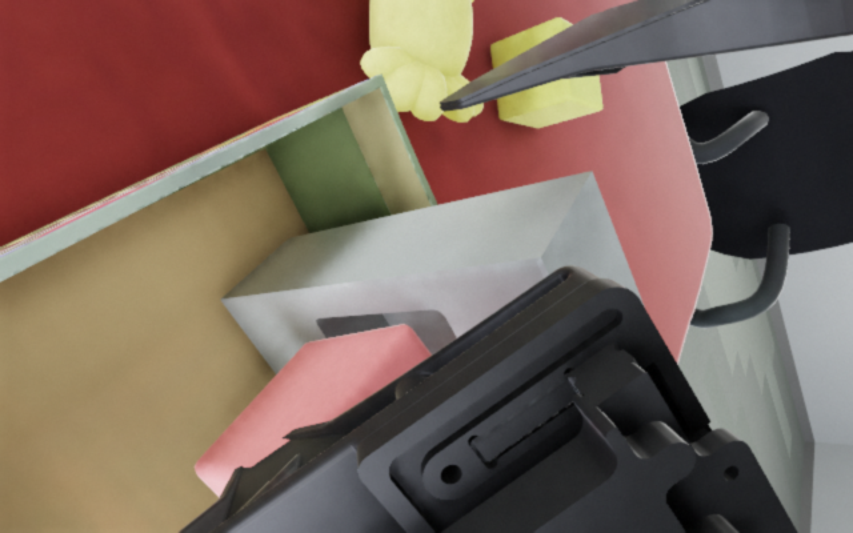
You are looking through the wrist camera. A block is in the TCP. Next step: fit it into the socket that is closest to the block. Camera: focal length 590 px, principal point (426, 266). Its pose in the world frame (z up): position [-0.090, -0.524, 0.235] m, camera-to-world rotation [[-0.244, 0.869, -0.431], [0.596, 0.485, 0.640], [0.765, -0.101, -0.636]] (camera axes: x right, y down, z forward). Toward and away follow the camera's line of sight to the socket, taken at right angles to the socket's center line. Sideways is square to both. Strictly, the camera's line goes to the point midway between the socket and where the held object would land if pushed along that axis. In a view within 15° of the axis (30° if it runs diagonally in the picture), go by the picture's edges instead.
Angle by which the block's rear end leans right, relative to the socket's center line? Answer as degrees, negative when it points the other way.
-1

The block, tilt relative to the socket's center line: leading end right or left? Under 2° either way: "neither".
neither

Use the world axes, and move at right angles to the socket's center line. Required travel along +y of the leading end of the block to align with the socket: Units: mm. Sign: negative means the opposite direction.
0.5

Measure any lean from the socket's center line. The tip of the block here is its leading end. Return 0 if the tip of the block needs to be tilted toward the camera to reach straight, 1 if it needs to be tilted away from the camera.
1

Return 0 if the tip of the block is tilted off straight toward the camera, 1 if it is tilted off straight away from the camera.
0

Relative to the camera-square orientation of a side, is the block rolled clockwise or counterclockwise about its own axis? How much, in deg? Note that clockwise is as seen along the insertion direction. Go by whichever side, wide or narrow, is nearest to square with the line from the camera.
30° clockwise

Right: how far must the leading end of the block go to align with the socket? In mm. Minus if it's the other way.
-0.1

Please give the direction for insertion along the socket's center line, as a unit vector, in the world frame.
[-0.91, 0.42, 0.00]

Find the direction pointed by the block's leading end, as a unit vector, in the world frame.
[-0.91, 0.41, 0.05]

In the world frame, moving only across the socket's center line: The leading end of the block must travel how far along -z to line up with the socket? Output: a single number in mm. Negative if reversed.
0.8

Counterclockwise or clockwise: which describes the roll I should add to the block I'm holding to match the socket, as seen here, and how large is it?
Clockwise, 8°.

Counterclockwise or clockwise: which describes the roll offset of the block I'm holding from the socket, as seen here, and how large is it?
Counterclockwise, 8°.
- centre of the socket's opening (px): (412, 380)
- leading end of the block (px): (403, 394)
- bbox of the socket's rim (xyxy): [313, 308, 518, 446]
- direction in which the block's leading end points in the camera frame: [0.50, -0.60, 0.62]
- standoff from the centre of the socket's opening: 7.4 mm
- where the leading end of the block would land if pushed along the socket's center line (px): (413, 379)
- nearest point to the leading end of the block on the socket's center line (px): (402, 395)
